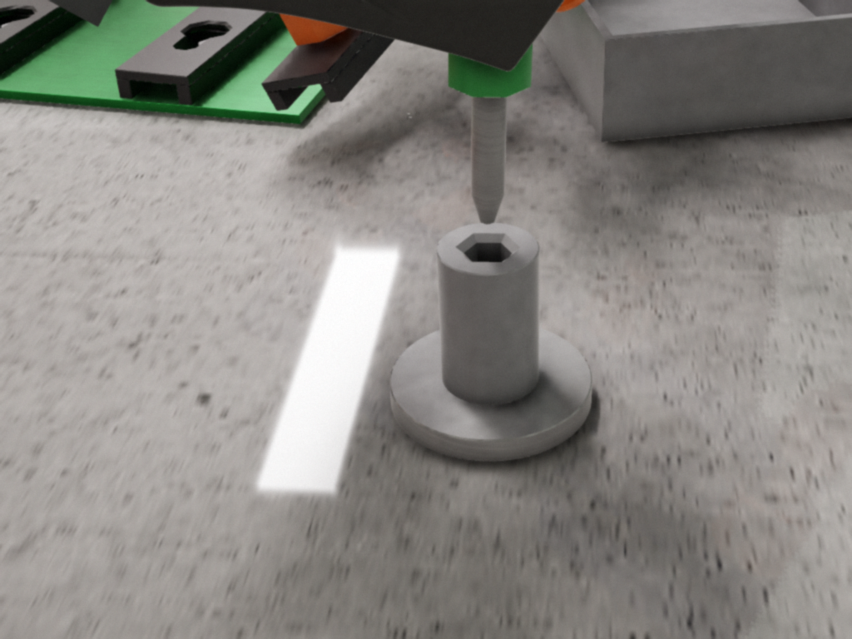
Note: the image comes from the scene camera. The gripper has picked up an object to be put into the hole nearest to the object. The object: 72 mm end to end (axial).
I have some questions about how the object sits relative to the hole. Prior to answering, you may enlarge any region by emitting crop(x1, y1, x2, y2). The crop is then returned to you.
crop(370, 40, 630, 300)
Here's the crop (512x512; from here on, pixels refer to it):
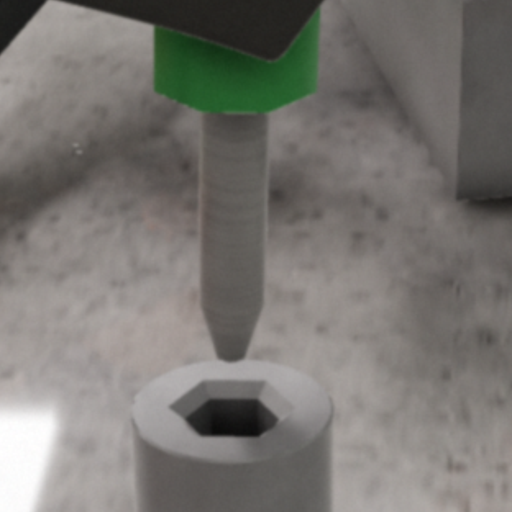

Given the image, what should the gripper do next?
It's lined up and straight, so guide it straight in.

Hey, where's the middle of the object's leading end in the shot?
(230, 356)

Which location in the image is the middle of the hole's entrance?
(231, 407)

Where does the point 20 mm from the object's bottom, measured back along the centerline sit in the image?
(233, 188)

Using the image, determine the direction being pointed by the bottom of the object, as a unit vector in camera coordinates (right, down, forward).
[0.01, 0.82, 0.58]

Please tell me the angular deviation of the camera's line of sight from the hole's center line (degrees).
60

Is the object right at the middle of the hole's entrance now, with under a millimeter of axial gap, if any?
no

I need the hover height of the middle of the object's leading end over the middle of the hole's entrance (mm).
6

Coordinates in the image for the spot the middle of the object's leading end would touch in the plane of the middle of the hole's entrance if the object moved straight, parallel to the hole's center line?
(231, 404)

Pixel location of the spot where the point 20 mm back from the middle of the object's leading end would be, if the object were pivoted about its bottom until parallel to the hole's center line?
(227, 186)

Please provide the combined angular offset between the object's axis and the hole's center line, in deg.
2
